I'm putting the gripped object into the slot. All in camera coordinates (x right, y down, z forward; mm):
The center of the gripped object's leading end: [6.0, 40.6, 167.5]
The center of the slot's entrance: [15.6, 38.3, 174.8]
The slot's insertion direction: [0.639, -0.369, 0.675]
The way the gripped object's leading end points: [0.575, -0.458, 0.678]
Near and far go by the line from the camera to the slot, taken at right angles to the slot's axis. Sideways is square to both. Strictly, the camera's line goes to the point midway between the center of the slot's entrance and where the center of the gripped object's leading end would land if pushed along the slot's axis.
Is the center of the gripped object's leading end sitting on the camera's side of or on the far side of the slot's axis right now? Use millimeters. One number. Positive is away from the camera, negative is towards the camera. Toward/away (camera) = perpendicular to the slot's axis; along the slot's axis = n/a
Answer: 0.2
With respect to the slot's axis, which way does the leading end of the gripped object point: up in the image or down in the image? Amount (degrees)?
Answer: 6 degrees up
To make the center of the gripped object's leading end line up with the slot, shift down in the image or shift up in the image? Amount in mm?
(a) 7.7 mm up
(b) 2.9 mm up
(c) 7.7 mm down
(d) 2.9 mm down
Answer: d
